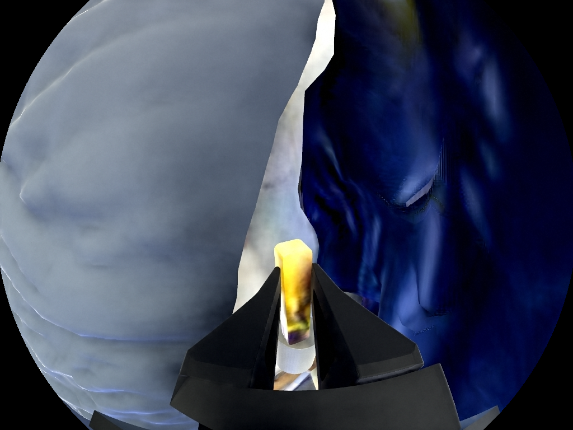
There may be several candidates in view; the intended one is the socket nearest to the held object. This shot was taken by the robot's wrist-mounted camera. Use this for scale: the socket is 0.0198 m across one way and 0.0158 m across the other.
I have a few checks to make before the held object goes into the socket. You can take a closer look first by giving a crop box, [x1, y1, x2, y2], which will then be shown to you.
[240, 270, 350, 380]
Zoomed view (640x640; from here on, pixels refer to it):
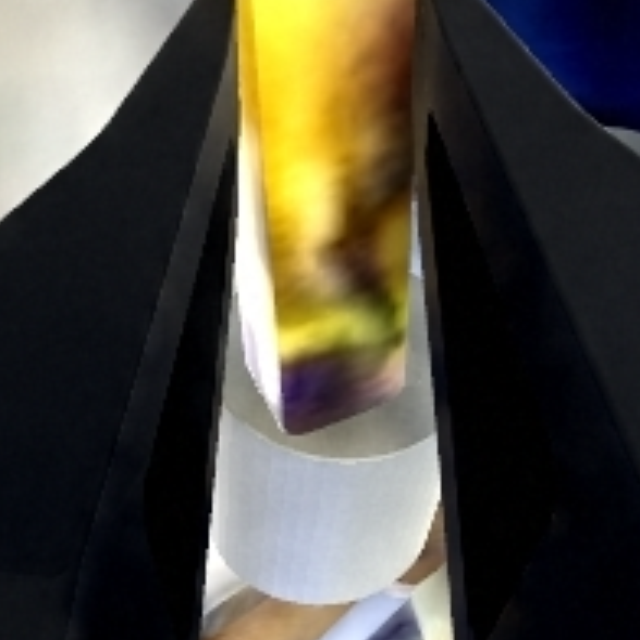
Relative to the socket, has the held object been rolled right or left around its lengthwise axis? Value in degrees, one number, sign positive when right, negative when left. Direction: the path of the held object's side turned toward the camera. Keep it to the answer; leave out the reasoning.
13
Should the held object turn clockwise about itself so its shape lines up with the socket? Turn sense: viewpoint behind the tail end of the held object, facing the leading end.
Yes
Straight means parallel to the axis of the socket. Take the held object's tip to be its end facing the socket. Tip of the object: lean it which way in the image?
Left
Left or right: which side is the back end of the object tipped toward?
Left
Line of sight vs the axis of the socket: 37°
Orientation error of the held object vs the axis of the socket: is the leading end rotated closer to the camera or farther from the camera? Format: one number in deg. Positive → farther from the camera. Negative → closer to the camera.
1
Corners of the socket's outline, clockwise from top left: [267, 318], [396, 302], [423, 383], [285, 401]
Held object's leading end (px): [324, 386]
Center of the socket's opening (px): [343, 351]
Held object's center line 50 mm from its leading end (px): [316, 135]
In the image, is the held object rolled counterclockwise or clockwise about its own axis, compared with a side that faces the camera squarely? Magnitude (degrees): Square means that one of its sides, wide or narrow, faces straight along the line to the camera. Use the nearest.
Counterclockwise, 23°
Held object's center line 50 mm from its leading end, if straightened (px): [358, 133]
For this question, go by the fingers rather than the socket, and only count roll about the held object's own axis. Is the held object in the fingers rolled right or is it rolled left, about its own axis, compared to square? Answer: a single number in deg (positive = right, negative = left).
24
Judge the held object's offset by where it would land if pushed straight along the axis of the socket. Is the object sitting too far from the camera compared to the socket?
No
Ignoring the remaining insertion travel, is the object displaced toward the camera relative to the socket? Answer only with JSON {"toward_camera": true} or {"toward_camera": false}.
{"toward_camera": true}
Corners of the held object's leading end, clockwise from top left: [250, 370], [356, 332], [400, 401], [290, 444]
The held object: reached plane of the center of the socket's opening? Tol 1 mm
No
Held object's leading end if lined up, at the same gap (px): [346, 331]
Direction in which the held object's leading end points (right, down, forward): [0.05, 0.93, 0.36]
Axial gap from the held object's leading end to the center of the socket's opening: 4.9 mm
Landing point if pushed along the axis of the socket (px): [321, 405]
